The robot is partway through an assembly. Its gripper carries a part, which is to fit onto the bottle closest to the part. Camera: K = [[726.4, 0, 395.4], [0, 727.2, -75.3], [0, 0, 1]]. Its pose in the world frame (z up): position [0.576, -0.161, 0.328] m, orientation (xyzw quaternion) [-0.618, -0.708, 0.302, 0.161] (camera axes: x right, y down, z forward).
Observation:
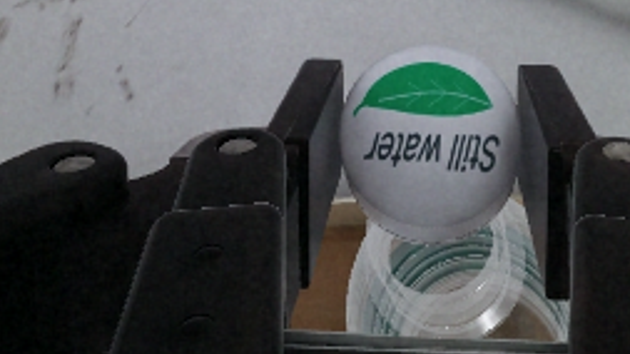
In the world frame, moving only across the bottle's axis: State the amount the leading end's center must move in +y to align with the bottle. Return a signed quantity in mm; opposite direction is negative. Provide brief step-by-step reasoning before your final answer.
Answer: Move right ≈ -3.5 mm, along [-0.44, 0.90, 0.00]
Move away from the camera ≈ -12.2 mm, along [-0.90, -0.44, 0.00]
y: -3.5 × 0.9 + -12.2 × -0.44 = 2.2 mm
Final answer: 2.2
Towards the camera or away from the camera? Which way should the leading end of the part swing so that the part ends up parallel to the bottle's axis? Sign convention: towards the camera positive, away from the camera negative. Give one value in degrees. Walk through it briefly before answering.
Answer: Leading end at (430,151)
10 mm back along its center line: (429,137)
If it were straight, that would be at (424,130)
The difference has a component of 8.4 px towards the camera
At about 5.38 px/mm, that's 8.4 / 5.38 = 1.6 mm
Its upper end leans asin(1.6 / 10) = 9° that way, so its leading end points away from the camera
Final answer: 9
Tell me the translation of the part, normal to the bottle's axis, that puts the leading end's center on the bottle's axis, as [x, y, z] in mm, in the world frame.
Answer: [12.5, 2.2, 0.0]
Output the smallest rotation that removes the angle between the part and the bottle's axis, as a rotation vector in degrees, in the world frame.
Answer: [7, -7, 0]
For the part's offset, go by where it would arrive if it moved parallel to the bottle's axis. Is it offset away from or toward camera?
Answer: Away
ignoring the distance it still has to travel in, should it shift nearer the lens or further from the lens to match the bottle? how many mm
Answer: nearer the lens, 12.2 mm
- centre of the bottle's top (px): (434,228)
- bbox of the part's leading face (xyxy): [344, 69, 517, 245]
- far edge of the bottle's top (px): (414,162)
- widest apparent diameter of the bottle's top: 147 px
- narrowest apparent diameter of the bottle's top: 139 px
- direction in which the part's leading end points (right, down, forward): [0.05, 0.52, 0.85]
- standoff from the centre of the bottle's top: 4.1 mm
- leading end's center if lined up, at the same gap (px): (431,221)
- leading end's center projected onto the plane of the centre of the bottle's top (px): (432,160)
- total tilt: 10°
